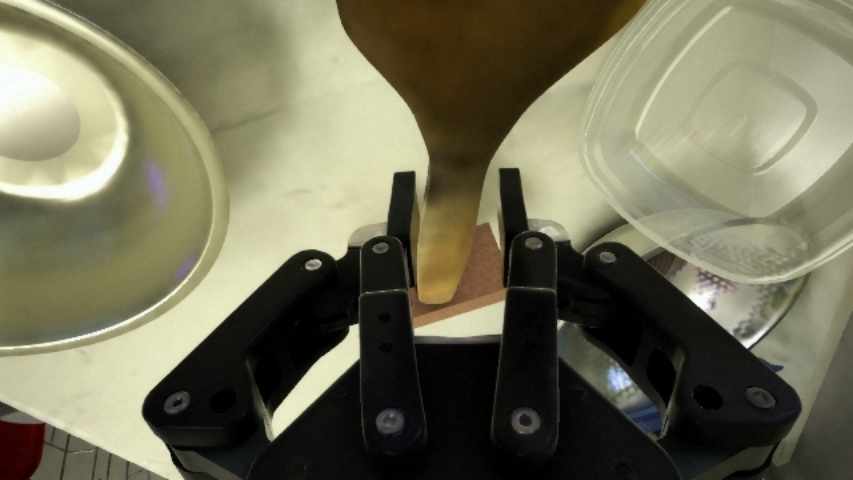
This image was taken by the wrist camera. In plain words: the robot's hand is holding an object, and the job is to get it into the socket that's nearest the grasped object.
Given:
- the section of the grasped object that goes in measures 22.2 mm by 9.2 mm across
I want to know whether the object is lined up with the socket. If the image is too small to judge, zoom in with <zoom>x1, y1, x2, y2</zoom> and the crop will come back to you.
<zoom>380, 240, 520, 380</zoom>
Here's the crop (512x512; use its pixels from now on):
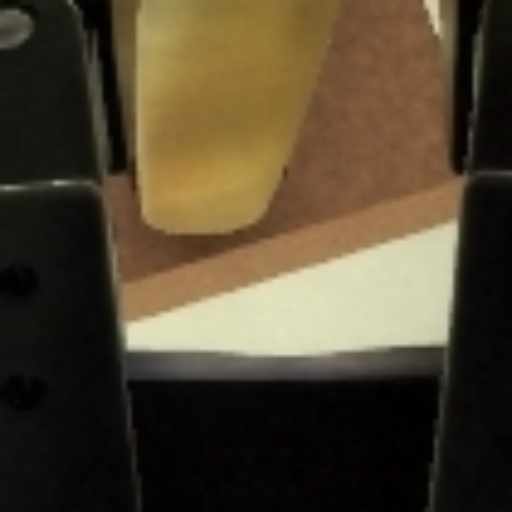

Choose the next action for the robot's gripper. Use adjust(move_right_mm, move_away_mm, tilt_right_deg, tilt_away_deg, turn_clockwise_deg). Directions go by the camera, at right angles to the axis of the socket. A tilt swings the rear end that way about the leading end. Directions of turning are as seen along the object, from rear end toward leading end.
adjust(0.2, 7.1, -1, 1, -15)
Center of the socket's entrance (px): [207, 171]
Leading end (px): [201, 207]
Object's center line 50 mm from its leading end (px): [216, 124]
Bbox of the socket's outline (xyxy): [126, 120, 287, 222]
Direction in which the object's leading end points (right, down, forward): [-0.03, 0.34, 0.94]

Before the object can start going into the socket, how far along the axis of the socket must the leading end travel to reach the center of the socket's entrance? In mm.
Hard to tell from this far: roughly 0 to 30 mm. A closer look would help.
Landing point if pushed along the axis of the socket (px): [201, 211]
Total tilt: 1°
